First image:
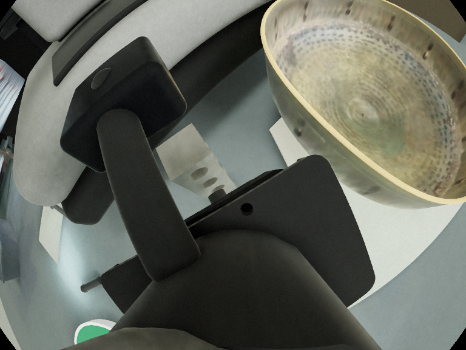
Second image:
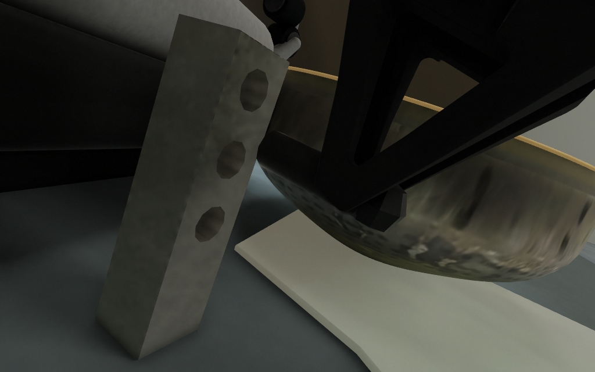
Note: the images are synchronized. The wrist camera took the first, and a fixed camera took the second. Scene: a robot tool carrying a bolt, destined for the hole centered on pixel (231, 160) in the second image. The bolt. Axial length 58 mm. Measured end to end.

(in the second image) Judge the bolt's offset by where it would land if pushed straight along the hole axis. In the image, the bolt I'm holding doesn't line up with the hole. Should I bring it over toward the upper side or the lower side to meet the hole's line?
lower
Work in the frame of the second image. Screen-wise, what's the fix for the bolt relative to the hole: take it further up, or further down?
Take it further down on the screen.
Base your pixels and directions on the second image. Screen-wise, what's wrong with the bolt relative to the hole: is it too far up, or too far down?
It's too far up on the screen.
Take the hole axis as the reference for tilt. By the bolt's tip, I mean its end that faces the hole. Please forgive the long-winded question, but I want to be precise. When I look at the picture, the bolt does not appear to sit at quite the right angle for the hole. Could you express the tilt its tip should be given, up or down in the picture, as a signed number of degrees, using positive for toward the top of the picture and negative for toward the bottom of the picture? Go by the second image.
-2.6°
